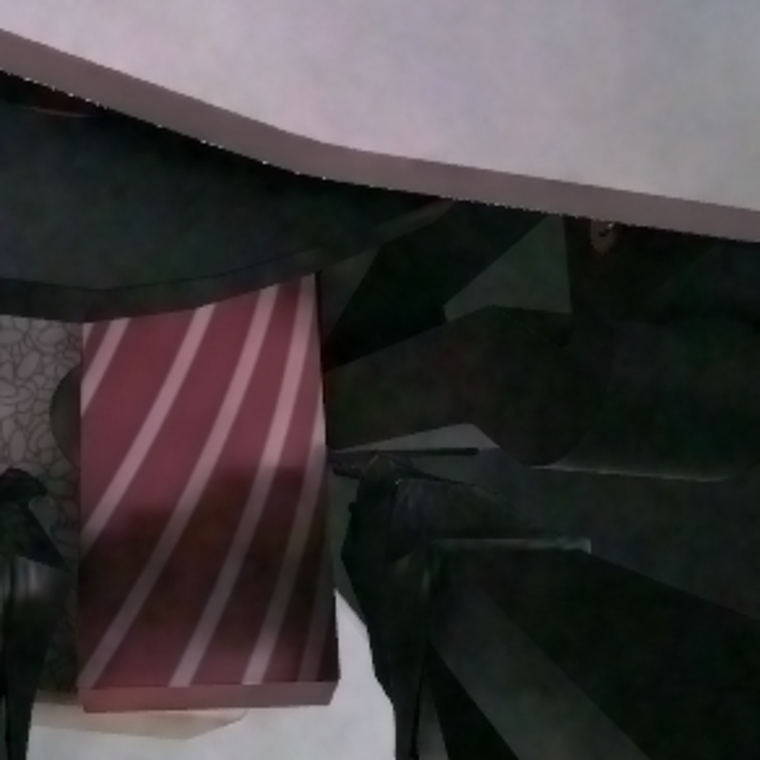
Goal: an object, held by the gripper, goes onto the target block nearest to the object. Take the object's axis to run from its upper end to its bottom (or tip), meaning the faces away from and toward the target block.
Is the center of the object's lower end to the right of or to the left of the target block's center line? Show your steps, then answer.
Bottom at (201, 380), target block at (117, 413)
Gap along the axis ≈ 16.9 mm
Pushed straight on, it lands at (162, 427)
Its miss has a component of 45.0 px to the right
Scale that way ≈ 8.12 px/mm
Offset = 45.0 / 8.12 = 5.5 mm
Final answer: right
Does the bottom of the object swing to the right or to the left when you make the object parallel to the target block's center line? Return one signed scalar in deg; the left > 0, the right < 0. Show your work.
Bottom at (201, 380)
10 mm back along its center line: (201, 335)
If it were straight, that would be at (227, 348)
The difference has a component of 24.7 px to the left
At about 9.3 px/mm, that's 24.7 / 9.3 = 2.7 mm
Its upper end leans asin(2.7 / 10) = 16° that way, so its bottom points to the right
Final answer: +16
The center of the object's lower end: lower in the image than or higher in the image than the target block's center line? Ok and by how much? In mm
1.3 mm lower
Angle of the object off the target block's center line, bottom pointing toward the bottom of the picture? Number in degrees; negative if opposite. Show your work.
Bottom at (201, 380)
10 mm back along its center line: (201, 335)
If it were straight, that would be at (227, 348)
The difference has a component of 13.0 px toward the top of the picture
At about 9.03 px/mm, that's 13.0 / 9.03 = 1.4 mm
Its upper end leans asin(1.4 / 10) = 8° that way, so its bottom points toward the bottom of the picture
Final answer: +8
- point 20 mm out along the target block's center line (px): (159, 355)
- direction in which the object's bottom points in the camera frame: [0.04, 0.40, 0.92]
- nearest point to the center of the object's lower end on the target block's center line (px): (152, 365)
